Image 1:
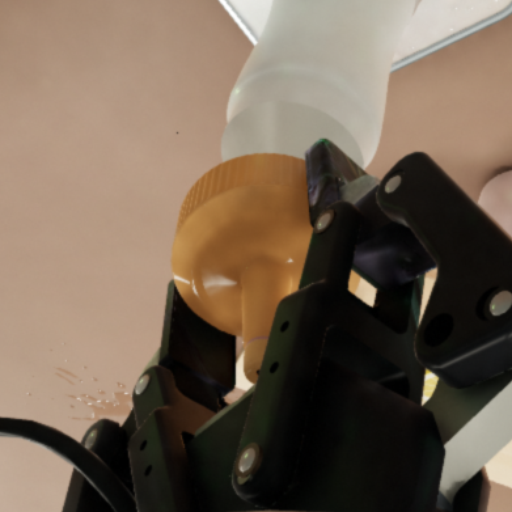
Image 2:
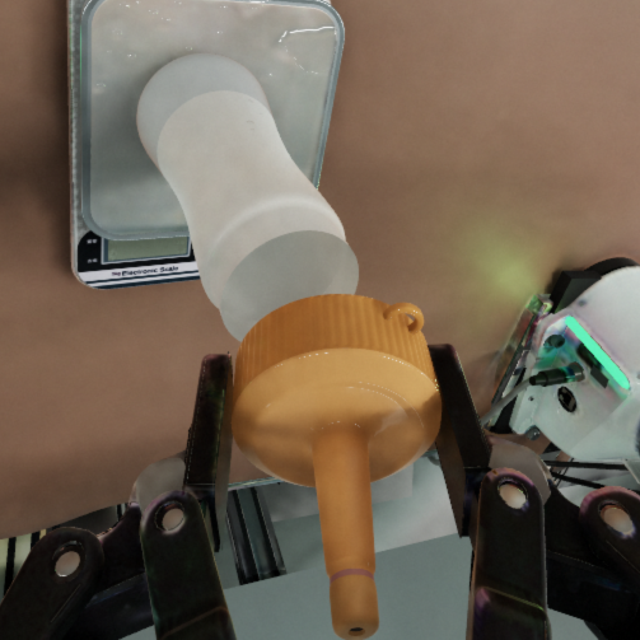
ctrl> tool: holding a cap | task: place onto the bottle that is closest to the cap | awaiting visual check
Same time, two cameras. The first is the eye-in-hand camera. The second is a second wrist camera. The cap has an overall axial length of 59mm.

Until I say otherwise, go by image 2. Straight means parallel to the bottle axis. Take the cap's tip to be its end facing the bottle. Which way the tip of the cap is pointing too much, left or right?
It points too much to the right.
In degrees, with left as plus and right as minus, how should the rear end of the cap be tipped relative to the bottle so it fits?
-17.5°
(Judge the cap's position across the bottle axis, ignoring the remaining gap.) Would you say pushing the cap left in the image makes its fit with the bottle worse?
No
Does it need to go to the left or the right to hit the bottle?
left
